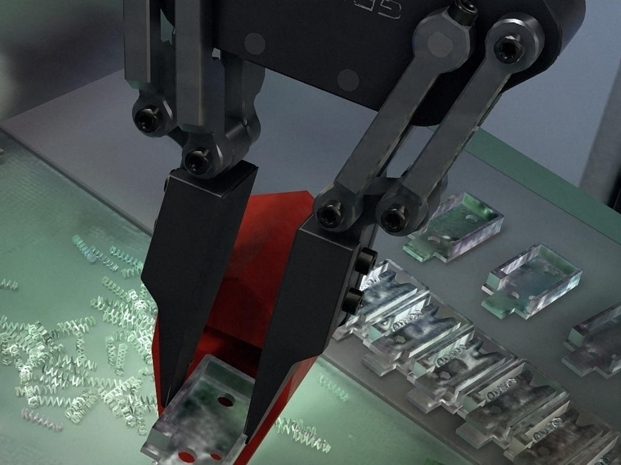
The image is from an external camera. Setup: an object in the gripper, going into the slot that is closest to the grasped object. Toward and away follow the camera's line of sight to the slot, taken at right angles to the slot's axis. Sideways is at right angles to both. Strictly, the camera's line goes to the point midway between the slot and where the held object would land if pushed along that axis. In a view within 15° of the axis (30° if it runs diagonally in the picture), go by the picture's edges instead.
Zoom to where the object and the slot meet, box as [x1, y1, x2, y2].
[170, 255, 380, 465]
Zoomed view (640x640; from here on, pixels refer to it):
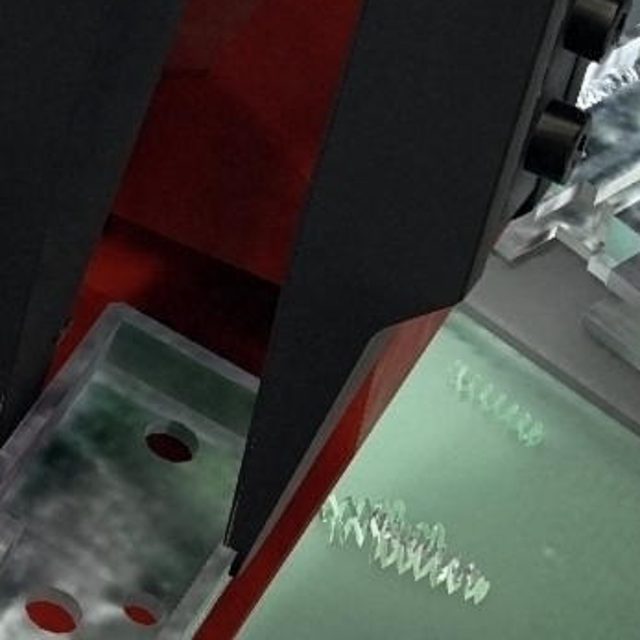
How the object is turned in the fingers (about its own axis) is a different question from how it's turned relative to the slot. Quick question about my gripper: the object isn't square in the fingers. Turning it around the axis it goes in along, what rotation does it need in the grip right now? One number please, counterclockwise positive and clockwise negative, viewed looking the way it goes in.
8°
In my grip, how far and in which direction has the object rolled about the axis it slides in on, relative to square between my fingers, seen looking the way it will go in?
8° clockwise
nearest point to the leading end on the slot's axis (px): (137, 311)
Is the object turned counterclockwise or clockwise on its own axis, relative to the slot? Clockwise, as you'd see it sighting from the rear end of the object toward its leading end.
clockwise
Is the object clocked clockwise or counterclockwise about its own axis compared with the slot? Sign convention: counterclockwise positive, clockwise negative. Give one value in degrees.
-9
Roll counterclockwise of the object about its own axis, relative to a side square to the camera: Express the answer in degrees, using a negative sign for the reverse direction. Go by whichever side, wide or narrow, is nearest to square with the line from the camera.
8
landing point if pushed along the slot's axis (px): (232, 349)
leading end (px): (207, 384)
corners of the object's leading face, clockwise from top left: (113, 296), (327, 416), (301, 472), (89, 353)
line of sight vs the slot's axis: 44°
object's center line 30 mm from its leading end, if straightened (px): (35, 625)
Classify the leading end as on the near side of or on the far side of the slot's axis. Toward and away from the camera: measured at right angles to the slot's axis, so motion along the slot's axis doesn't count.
far side
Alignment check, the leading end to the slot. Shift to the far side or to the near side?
near side
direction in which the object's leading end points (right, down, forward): [0.37, -0.50, 0.78]
